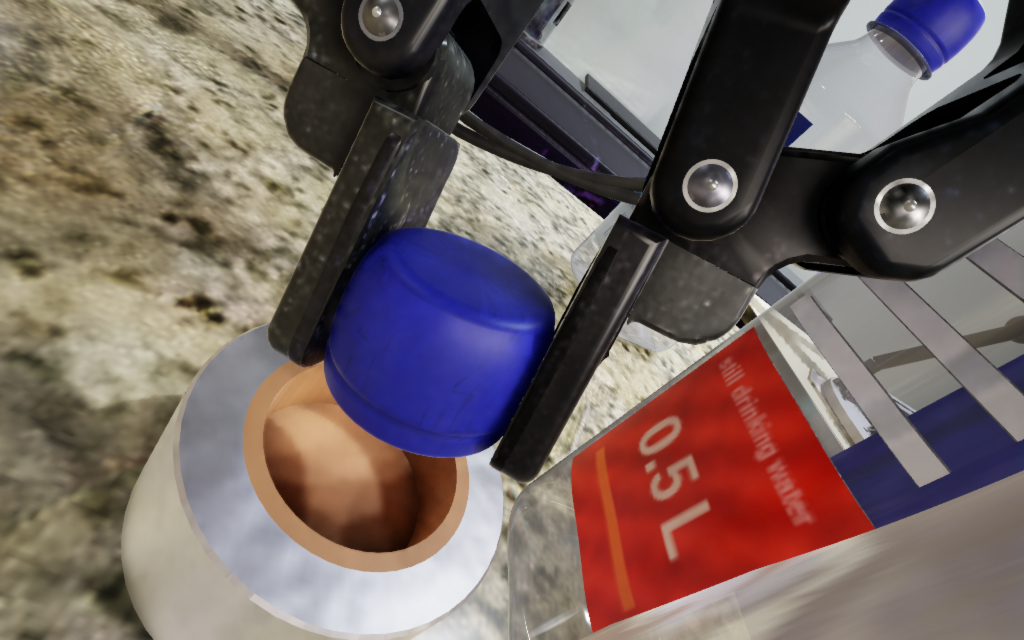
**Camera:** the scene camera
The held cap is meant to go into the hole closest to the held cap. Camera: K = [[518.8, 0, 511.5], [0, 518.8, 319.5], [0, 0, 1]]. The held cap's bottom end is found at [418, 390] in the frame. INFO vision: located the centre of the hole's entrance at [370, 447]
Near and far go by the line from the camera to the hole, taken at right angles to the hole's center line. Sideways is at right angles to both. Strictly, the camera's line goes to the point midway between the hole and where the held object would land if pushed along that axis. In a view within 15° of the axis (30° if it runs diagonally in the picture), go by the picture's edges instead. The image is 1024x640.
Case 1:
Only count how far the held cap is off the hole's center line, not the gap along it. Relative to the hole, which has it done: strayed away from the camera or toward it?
away
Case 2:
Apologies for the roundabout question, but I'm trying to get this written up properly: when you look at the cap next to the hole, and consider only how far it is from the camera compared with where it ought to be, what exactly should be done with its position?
Move it closer to the camera
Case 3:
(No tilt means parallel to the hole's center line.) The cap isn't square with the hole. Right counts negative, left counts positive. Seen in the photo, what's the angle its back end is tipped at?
15°
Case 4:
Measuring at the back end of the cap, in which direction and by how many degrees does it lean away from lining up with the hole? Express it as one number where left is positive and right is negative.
+15°
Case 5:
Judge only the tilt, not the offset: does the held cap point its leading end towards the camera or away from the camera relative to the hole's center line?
towards
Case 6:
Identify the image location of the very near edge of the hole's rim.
[301, 520]
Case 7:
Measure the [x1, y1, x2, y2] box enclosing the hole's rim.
[263, 362, 456, 552]
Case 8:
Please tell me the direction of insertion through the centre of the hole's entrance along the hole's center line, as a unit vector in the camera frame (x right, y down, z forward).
[-0.61, 0.62, 0.49]
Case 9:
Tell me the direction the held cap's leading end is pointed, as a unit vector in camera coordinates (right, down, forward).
[-0.42, 0.80, 0.42]
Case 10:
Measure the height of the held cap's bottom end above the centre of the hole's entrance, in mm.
14.8
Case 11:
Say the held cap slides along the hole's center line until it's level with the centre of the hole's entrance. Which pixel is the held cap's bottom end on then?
[373, 438]
